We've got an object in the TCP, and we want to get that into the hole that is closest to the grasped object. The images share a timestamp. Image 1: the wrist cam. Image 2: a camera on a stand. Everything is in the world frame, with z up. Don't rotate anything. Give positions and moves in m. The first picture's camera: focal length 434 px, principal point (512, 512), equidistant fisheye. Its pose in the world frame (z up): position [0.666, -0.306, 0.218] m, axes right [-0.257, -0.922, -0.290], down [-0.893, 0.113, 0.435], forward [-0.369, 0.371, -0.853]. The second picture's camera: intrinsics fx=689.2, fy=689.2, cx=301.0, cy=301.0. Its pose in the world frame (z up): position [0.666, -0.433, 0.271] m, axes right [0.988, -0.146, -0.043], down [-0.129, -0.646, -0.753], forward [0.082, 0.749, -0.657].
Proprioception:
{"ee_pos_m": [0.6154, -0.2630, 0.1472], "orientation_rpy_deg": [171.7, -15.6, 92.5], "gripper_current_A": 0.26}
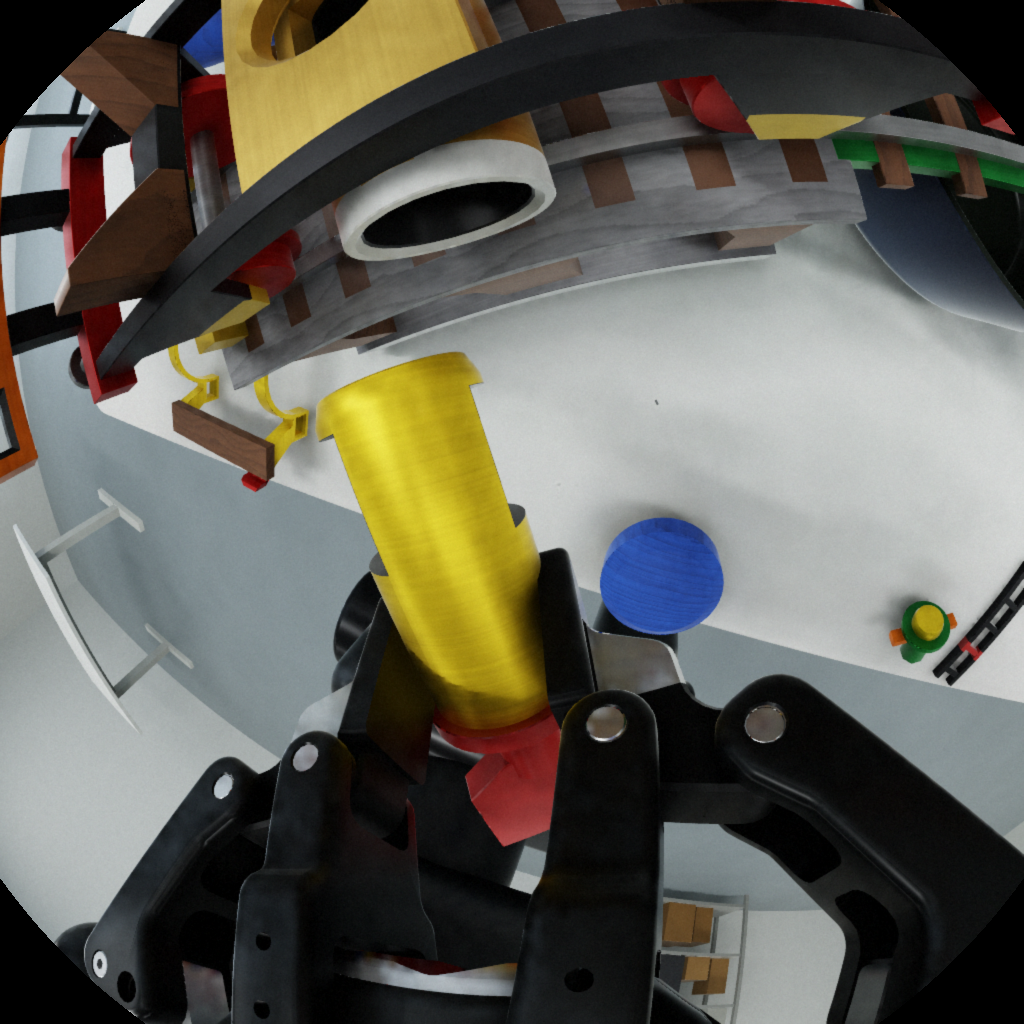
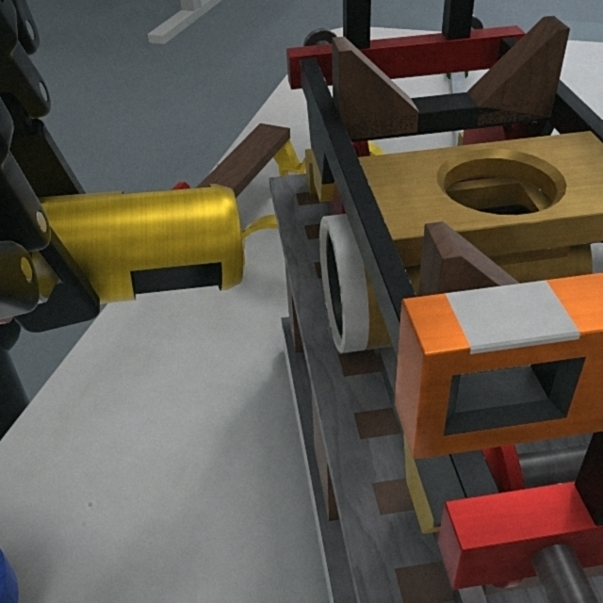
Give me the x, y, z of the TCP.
[0.6154, -0.2630, 0.1472]
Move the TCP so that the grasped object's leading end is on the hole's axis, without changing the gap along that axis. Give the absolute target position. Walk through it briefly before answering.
Now at [0.6154, -0.2630, 0.1472]
Move by [0.0002, -0.0154, -0.0112]
x: 0.6154 + 0.0002 = 0.6156
y: -0.2630 - 0.0154 = -0.2784
z: 0.1472 - 0.0112 = 0.1360
=> [0.6156, -0.2784, 0.1360]
